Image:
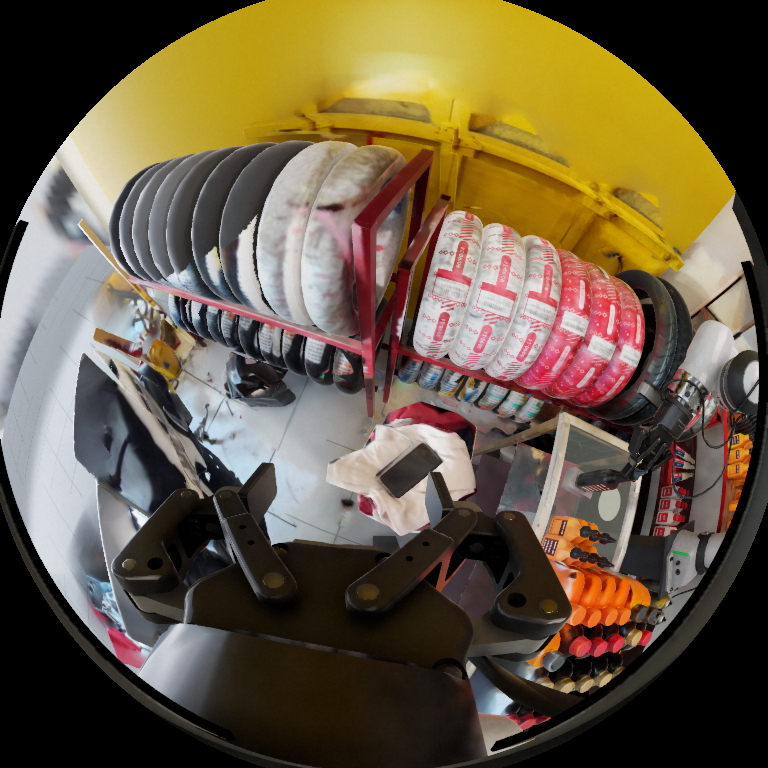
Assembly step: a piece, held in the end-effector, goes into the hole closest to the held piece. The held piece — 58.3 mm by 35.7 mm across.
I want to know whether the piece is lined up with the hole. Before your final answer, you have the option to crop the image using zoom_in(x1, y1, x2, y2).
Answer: zoom_in(560, 450, 660, 550)
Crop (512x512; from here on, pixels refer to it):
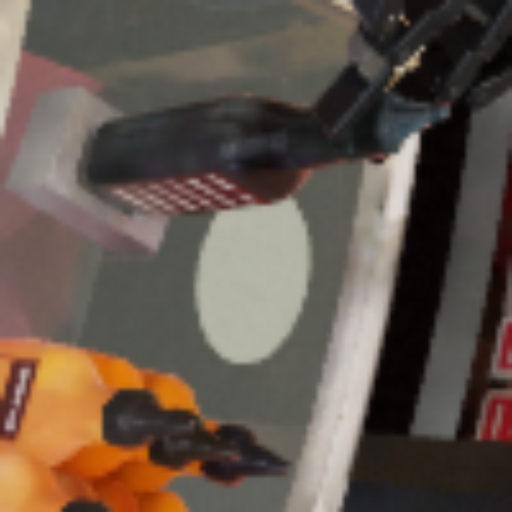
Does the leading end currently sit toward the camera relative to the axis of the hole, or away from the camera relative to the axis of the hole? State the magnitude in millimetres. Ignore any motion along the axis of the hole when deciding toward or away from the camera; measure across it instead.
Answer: Unclear from this view: somewhere between 11 mm toward and 5 mm away. A closer look or another angle would help.
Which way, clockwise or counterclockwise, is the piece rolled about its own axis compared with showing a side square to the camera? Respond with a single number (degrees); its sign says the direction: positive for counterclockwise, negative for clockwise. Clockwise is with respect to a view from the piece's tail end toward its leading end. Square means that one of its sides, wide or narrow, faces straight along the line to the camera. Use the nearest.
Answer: -27
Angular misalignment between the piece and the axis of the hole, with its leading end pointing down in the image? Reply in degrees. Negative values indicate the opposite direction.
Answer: +2
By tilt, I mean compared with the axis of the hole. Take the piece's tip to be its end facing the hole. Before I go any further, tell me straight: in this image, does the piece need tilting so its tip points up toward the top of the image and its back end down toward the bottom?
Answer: Yes
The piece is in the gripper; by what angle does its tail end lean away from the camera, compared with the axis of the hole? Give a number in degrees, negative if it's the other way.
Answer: +1
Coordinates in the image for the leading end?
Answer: (126,169)
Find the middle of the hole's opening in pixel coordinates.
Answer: (121,170)
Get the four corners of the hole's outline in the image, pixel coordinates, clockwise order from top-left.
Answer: (94,112), (168,159), (146,227), (70,181)
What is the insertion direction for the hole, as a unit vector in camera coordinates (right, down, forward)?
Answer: [-0.03, 0.34, 0.94]
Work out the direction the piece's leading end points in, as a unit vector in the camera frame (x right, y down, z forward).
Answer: [-0.05, 0.38, 0.92]
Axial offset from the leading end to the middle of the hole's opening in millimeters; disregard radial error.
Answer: Can't tell exactly at this size: roughly 0 to 33 mm. A closer look would settle it.
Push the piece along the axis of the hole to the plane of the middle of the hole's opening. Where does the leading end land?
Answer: (121,170)
